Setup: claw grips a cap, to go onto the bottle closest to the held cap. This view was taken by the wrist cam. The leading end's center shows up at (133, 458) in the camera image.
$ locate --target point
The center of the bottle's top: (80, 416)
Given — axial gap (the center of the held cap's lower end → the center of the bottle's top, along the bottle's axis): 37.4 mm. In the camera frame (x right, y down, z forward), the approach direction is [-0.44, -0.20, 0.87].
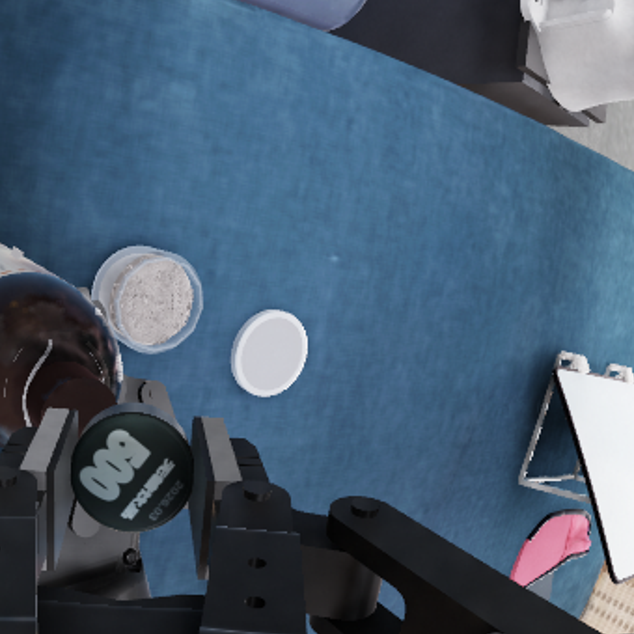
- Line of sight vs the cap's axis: 13 degrees
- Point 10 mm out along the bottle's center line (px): (92, 429)
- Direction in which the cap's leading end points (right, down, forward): [-0.03, 0.00, 1.00]
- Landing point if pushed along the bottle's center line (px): (81, 407)
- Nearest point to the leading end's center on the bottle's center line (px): (131, 469)
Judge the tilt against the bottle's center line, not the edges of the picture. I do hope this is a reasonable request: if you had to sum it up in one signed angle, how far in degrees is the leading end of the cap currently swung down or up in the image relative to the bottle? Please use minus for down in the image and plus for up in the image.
-13°
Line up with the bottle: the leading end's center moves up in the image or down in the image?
Down
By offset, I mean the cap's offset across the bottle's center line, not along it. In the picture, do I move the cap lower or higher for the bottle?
Move it lower in the picture.
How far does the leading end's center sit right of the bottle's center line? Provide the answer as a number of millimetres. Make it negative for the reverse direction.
0.5
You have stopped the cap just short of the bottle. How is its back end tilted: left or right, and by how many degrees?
Left, 24°
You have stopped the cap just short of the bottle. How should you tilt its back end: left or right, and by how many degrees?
Right, 24°
